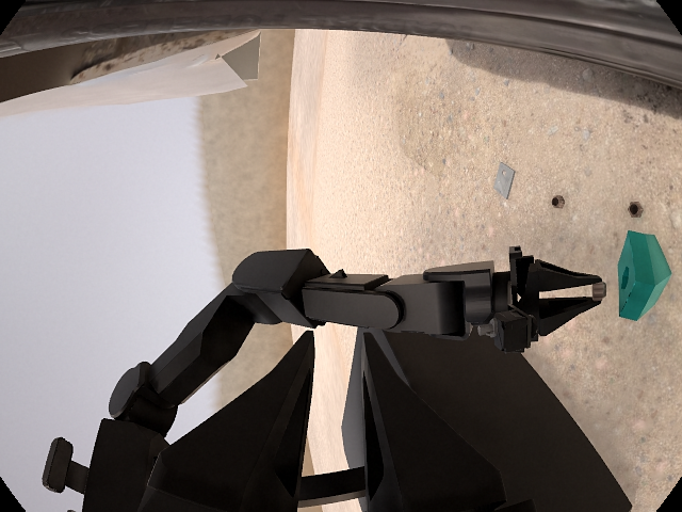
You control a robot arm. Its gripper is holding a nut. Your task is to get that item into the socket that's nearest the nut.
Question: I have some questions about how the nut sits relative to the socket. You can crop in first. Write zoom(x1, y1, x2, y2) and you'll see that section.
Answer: zoom(550, 240, 660, 350)
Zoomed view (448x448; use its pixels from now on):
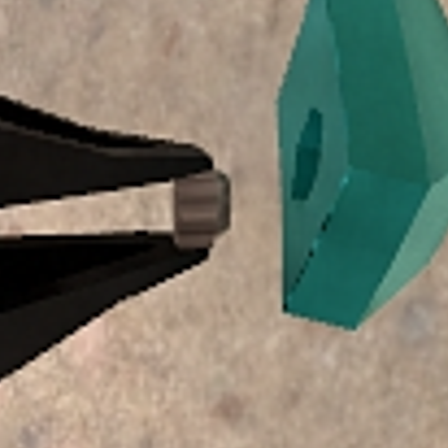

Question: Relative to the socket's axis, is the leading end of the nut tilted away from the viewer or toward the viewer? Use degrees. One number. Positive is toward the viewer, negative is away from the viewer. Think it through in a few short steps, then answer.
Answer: If it were straight, the nut would be seen about 78° from end-on
It's seen about 83° from end-on
Its back end leans 83 - 78 = 5° away from the viewer, so its leading end points toward the viewer
=> +5

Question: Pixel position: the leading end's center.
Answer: x=228, y=202

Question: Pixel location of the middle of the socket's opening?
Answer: x=307, y=158

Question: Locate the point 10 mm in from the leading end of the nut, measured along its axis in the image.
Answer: x=193, y=204

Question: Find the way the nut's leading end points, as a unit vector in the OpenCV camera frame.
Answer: [0.68, -0.07, -0.73]

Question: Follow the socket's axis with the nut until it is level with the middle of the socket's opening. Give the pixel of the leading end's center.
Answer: x=294, y=218
